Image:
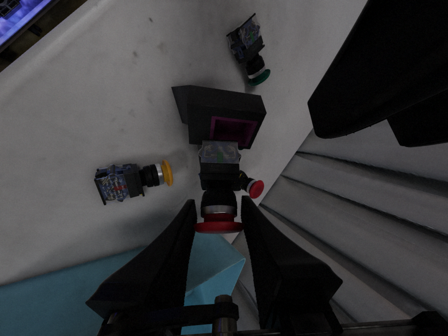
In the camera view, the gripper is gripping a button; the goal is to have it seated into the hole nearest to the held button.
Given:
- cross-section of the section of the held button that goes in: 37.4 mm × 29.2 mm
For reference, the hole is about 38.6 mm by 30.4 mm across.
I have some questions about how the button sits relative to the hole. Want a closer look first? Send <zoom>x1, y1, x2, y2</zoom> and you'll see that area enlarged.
<zoom>130, 90, 310, 270</zoom>
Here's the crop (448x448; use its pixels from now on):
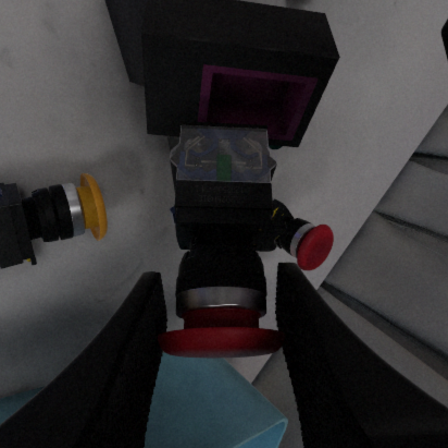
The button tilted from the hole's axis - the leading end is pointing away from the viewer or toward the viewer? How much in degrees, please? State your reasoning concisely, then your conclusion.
If it were straight, the button would be seen about 48° from end-on
It's seen about 54° from end-on
Its tail end leans 54 - 48 = 6° away from the viewer, so its leading end points toward the viewer
=> toward, 6 degrees
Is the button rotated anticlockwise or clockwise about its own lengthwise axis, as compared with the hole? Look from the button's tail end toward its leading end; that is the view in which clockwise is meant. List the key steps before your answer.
Across its leading end, its midline runs from [181, 144] to [262, 148]
Matched to the hole, that would run from [181, 142] to [262, 150]
So it's rolled about 5° anticlockwise
=> anticlockwise
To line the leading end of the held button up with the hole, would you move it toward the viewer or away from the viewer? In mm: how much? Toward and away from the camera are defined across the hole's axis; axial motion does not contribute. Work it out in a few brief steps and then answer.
Leading end at [222, 146], hole at [252, 107]
Gap along the axis ≈ 21.2 mm
Pushed straight in, it lands at [221, 110]
Its miss has a component of 1.2 px away from the viewer
Scale that way ≈ 1.76 px/mm
Offset = 1.2 / 1.76 = 0.7 mm
=> toward, 0.7 mm
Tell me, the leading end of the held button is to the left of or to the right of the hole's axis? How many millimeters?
left, 13.6 mm
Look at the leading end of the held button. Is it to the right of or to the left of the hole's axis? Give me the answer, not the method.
left
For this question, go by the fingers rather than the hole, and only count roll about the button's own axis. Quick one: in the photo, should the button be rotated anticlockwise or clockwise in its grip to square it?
It should be rotated anticlockwise in its grip.
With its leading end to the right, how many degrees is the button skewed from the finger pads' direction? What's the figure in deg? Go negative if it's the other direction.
3
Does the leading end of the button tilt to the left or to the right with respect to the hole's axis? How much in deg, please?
right, 2 degrees
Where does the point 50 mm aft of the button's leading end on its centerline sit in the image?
[221, 268]
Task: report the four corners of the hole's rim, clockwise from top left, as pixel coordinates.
[212, 72], [306, 83], [285, 135], [205, 128]
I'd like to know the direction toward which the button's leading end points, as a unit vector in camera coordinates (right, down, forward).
[-0.01, -0.88, 0.47]
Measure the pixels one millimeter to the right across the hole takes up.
2.3
